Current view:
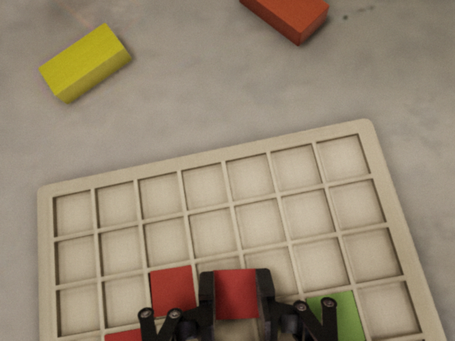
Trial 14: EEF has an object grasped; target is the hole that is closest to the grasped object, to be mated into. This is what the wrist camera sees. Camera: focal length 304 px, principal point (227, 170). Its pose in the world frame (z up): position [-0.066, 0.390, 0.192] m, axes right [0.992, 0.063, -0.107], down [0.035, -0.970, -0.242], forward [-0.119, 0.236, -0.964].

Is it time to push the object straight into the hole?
No. Swing the object's tail end 6.9° to the left, pivoting on its leading end. Turn it 8.3° anticlockwise, as seen from its tail end. Move the object 9 mm to the left and 5 mm toward the top of the picture. Then push it straight in.
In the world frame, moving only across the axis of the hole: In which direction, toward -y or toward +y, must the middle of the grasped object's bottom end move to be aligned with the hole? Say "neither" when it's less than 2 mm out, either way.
+y
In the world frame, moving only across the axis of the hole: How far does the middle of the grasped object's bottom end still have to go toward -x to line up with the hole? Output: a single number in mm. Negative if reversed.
+9
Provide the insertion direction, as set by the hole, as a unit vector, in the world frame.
[0.00, 0.00, -1.00]
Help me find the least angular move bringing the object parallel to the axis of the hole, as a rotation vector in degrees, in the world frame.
[1, -7, 0]
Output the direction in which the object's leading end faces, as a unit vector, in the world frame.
[-0.12, -0.02, -0.99]
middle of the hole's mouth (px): (220, 283)
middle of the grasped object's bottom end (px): (235, 292)
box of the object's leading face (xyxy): [212, 268, 259, 318]
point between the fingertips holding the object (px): (235, 285)
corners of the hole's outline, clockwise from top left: (194, 263), (238, 255), (248, 303), (202, 311)
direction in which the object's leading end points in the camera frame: [-0.01, 0.26, 0.97]
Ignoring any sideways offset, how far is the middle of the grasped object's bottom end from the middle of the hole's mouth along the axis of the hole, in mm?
Unclear when looking along the axis: about 0 to 12 mm. A look from the side would help.
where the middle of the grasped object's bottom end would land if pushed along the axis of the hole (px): (235, 292)
